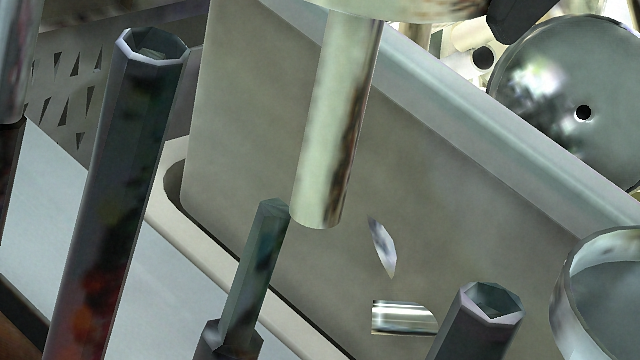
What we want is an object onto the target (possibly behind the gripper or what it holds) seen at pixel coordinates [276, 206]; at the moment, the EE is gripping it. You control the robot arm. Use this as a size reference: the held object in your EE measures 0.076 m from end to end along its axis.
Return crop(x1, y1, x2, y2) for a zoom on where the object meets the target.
crop(210, 100, 390, 280)
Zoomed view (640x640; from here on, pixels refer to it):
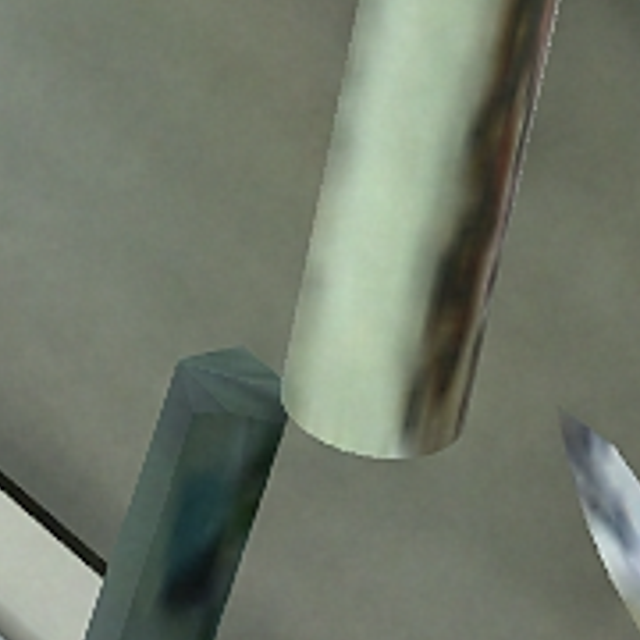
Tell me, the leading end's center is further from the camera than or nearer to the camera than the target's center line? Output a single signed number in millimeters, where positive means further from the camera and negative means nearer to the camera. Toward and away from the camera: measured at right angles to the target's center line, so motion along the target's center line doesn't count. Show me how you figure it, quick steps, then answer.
Leading end at (372, 406), target at (235, 378)
Gap along the axis ≈ 2.5 mm
Pushed straight on, it lands at (363, 436)
Its miss has a component of 17.9 px nearer to the camera
Scale that way ≈ 8.3 px/mm
Offset = 17.9 / 8.3 = 2.2 mm
Answer: -2.2
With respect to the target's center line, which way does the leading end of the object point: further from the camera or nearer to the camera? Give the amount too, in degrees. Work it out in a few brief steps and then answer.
Leading end at (372, 406)
20 mm back along its center line: (428, 146)
If it were straight, that would be at (451, 156)
The difference has a component of 3.3 px further from the camera
At about 7.94 px/mm, that's 3.3 / 7.94 = 0.4 mm
Its tail end leans asin(0.4 / 20) = 1° that way, so its leading end points nearer to the camera
Answer: nearer, 1 degree
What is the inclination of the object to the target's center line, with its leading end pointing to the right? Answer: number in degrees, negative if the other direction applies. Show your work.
Leading end at (372, 406)
20 mm back along its center line: (428, 146)
If it were straight, that would be at (451, 156)
The difference has a component of 24.9 px to the left
At about 15.61 px/mm, that's 24.9 / 15.61 = 1.6 mm
Its tail end leans asin(1.6 / 20) = 5° that way, so its leading end points to the right
Answer: 5
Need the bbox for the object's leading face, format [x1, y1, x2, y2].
[280, 354, 465, 458]
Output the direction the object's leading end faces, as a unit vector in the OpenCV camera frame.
[-0.18, 0.84, 0.51]
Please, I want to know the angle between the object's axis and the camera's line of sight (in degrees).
58 degrees
